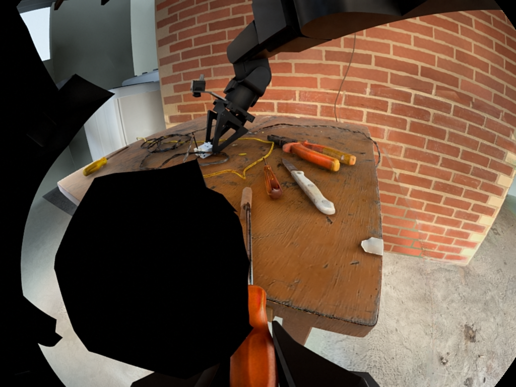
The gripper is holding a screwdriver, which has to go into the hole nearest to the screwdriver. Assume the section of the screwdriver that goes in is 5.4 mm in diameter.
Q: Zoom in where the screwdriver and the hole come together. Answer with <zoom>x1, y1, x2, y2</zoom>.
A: <zoom>180, 150, 280, 250</zoom>
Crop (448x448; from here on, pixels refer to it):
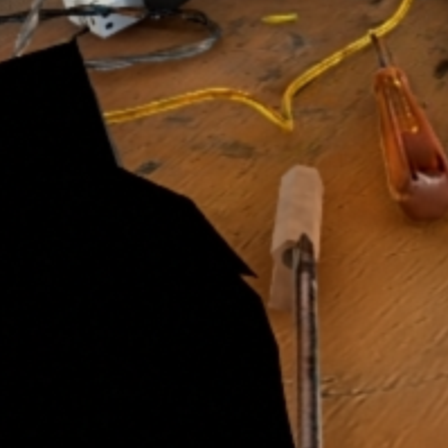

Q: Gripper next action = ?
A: Tilt the screwdriver's tail end 4 degrees to the left, pivoting on its leading end. Shift the screwdriver 1.6 mm to the left and 9.5 mm further from the camera. Then slide it straight in.

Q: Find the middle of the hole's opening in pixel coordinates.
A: (294, 258)

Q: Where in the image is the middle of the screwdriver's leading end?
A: (303, 233)

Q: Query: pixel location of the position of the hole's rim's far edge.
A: (293, 269)

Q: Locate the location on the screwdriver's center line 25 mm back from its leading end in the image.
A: (304, 300)

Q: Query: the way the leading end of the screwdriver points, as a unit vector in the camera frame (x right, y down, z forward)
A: [-0.05, -0.53, 0.84]

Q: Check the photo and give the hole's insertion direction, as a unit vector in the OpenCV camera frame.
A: [0.01, -0.51, 0.86]

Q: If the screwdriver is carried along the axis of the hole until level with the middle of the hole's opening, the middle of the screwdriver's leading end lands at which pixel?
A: (304, 226)
